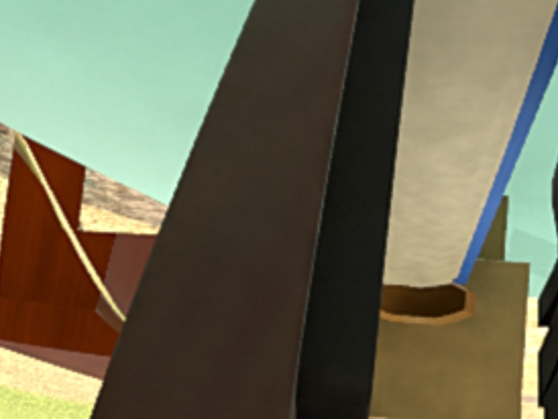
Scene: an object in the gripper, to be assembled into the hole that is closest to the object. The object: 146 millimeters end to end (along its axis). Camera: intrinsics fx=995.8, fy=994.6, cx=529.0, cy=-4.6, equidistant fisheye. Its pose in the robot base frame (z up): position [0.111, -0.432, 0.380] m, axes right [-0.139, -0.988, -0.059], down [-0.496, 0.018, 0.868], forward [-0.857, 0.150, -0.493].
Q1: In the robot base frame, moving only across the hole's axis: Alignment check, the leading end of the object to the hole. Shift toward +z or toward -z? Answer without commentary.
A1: +z
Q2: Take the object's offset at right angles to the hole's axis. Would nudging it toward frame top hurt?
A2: Yes
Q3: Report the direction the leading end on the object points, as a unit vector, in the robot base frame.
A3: [-0.95, 0.31, 0.08]
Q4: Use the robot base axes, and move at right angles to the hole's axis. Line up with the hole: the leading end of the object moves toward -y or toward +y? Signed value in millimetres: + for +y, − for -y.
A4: -0.8
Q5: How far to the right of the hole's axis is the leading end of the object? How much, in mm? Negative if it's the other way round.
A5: -0.7
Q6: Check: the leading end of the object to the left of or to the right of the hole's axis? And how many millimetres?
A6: Left, 0.7 mm
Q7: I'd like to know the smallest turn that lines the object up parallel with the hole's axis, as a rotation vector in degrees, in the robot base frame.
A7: [-5, -17, 2]
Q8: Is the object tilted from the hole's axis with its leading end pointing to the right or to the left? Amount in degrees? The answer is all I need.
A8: Left, 4°
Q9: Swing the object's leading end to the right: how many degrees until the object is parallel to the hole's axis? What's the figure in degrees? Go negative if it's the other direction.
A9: +4
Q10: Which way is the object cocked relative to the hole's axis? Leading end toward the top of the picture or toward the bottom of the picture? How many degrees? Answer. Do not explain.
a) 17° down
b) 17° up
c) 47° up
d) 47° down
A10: a
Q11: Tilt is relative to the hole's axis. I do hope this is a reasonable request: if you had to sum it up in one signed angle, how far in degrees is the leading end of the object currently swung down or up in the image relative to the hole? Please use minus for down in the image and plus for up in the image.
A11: -17°
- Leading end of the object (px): (415, 274)
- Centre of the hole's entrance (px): (420, 300)
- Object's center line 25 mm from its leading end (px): (433, 204)
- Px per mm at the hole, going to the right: 7.7
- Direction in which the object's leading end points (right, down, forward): [-0.18, 0.55, 0.82]
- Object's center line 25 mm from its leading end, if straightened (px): (417, 274)
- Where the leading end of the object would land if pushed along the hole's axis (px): (415, 274)
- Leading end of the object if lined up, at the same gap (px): (420, 300)
